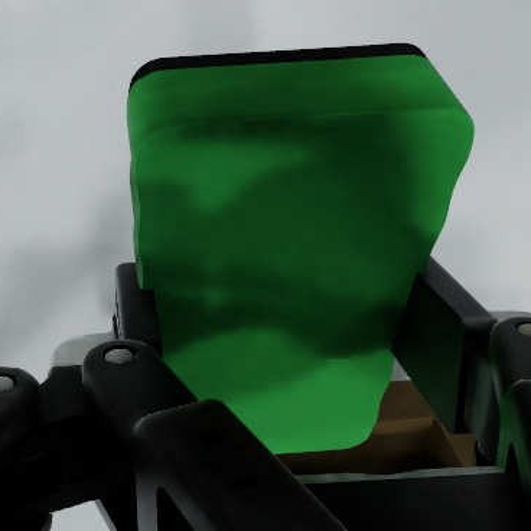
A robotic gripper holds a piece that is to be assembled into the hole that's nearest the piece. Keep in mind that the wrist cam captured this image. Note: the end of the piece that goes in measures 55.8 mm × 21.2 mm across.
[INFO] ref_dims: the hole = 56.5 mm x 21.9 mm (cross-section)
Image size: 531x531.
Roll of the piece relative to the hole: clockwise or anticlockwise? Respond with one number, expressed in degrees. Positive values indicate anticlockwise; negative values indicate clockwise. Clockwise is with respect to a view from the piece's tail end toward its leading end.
-2
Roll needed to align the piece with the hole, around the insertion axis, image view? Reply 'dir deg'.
ccw 2
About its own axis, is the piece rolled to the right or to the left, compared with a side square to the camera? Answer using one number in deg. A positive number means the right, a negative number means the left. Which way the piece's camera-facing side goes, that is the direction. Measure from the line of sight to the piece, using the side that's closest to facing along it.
16
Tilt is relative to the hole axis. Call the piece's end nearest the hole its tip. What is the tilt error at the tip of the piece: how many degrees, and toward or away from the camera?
7° away from the camera
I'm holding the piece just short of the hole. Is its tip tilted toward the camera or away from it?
Away from the camera.
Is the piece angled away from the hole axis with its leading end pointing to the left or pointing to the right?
left
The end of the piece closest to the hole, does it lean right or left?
It leans left.
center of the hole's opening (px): (347,458)
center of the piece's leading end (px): (248,420)
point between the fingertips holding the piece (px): (262,291)
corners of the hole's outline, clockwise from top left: (232,435), (436,416), (471,483), (249,505)
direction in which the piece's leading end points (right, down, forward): [0.05, 0.72, 0.70]
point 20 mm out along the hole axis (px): (356,407)
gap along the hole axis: 1.33 cm
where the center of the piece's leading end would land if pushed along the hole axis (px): (246,453)
